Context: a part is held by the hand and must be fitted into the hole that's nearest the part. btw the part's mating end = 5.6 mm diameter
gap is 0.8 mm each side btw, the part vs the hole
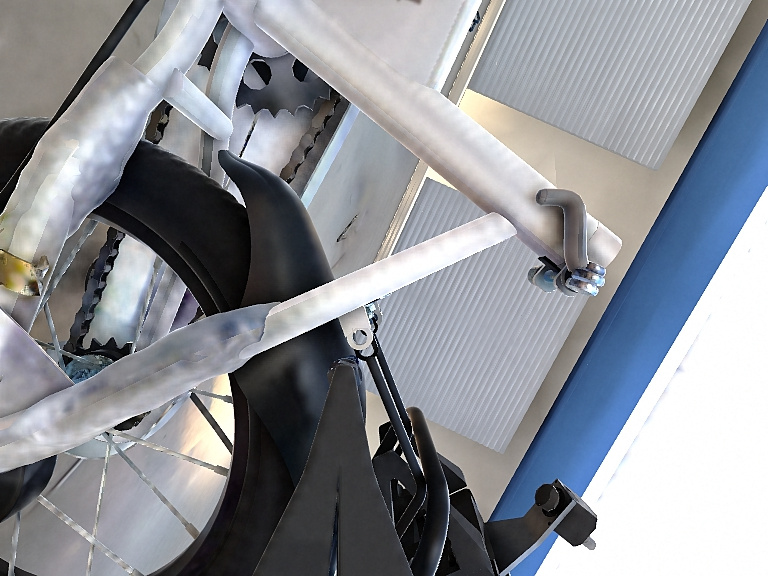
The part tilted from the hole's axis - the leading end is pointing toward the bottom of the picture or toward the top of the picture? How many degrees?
Can't tell exactly from this view: somewhere between 14° up and 16° down. A closer look or another angle would help.
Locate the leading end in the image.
(351, 362)
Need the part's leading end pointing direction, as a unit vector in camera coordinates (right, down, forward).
[0.04, -0.05, 1.00]
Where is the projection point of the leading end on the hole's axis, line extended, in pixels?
(352, 351)
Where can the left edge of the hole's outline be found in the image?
(351, 337)
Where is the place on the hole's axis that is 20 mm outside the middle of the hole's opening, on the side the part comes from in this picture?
(354, 347)
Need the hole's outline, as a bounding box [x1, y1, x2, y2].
[352, 329, 367, 345]
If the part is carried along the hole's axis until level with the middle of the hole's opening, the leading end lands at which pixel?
(359, 346)
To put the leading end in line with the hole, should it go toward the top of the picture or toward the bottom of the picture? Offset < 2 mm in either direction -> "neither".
up
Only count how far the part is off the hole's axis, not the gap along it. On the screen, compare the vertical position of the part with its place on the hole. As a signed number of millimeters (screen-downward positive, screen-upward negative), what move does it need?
-4.2 mm
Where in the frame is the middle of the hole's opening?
(359, 337)
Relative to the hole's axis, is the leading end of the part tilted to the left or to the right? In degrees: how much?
Unclear from this view: probably between 13° left and 17° right. I'd look again from closer, or from another side.
